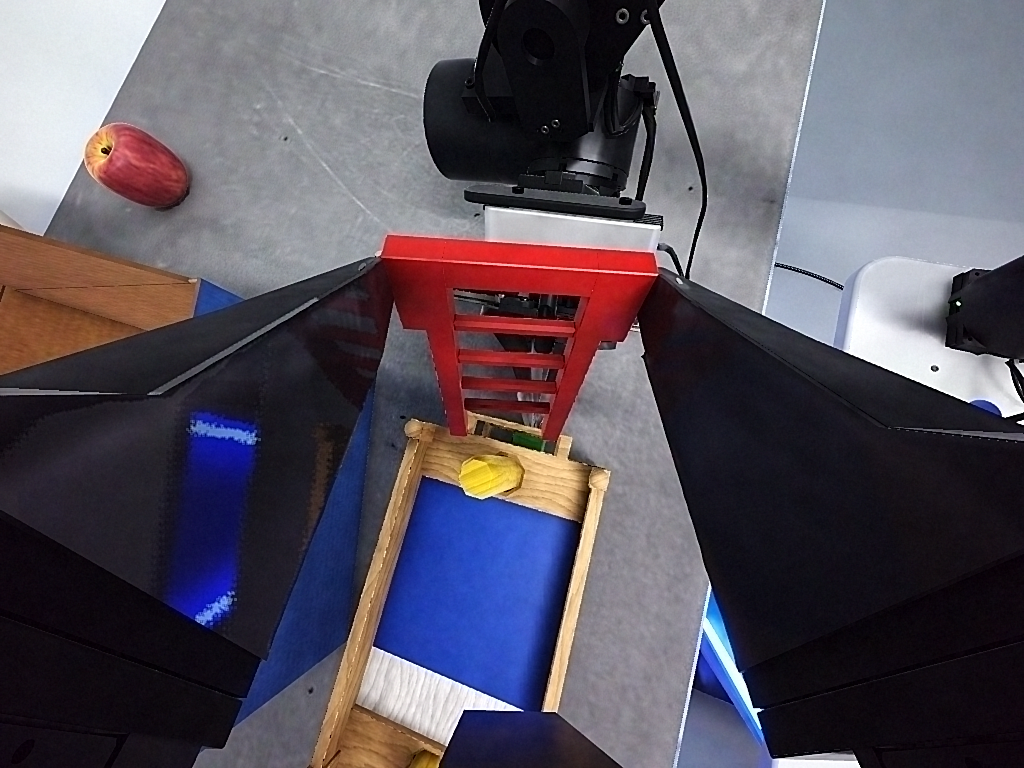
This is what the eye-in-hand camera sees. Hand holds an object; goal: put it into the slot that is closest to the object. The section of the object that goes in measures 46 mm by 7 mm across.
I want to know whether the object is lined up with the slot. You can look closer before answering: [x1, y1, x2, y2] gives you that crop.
[230, 220, 700, 690]
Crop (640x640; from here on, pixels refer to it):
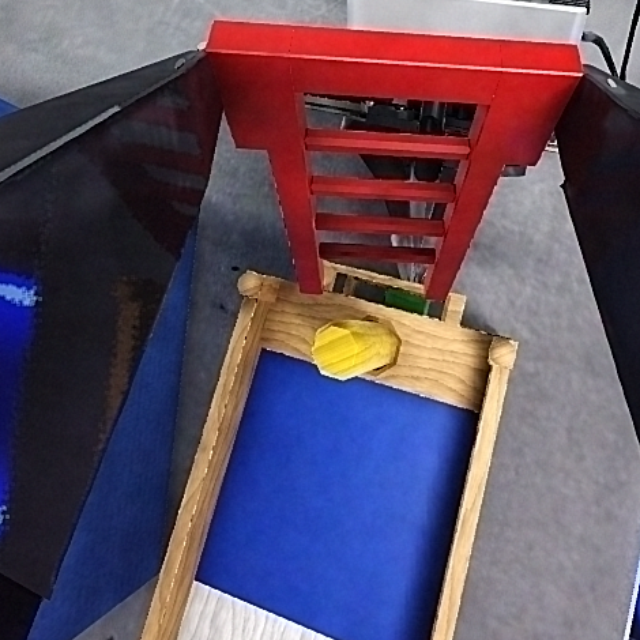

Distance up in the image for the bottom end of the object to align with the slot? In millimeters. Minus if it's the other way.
2.4

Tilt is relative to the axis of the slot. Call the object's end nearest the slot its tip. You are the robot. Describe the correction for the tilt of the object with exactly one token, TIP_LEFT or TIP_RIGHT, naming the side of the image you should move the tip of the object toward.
TIP_RIGHT

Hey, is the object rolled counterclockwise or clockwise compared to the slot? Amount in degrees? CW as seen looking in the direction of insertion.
14 deg counterclockwise

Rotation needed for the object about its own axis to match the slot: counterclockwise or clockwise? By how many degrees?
14 deg clockwise

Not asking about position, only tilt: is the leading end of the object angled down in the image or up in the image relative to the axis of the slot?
Down

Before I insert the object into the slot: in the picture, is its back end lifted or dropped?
Lifted

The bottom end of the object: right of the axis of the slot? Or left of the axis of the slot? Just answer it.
Right
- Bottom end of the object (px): (373, 292)
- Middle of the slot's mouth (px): (385, 293)
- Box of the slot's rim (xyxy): [326, 268, 447, 319]
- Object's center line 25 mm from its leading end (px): (376, 259)
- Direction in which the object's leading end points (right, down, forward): [-0.05, 0.50, 0.87]
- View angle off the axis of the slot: 11 deg
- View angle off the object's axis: 22 deg

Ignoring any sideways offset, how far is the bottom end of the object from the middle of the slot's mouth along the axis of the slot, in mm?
Hard to tell from nearly end-on: about 30 to 52 mm. A look from the side would settle it.
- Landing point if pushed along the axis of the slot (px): (392, 299)
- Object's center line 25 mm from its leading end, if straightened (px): (355, 286)
